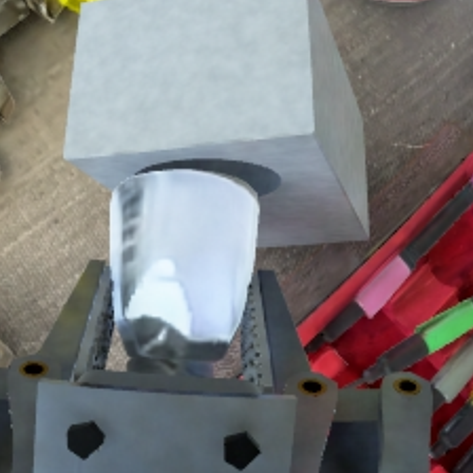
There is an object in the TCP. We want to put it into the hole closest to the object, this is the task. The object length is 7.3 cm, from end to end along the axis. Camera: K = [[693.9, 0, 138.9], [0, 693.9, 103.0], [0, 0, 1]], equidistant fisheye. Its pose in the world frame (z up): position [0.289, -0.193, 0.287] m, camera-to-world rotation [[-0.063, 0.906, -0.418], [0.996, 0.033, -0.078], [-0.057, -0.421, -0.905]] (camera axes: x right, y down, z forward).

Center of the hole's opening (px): (206, 182)
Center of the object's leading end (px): (184, 190)
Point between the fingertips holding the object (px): (179, 304)
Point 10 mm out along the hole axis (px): (205, 215)
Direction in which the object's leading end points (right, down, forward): [0.06, -0.90, 0.43]
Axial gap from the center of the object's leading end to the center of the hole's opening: 0.3 cm
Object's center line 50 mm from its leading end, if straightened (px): (176, 361)
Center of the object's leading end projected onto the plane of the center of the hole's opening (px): (185, 181)

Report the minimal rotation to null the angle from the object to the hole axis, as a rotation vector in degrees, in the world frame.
[0, 1, 0]

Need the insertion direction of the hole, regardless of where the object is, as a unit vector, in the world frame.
[-1.00, 0.00, 0.00]

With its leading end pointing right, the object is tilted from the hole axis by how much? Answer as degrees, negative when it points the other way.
0

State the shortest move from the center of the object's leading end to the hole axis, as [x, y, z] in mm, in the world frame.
[0.0, 6.3, -0.7]
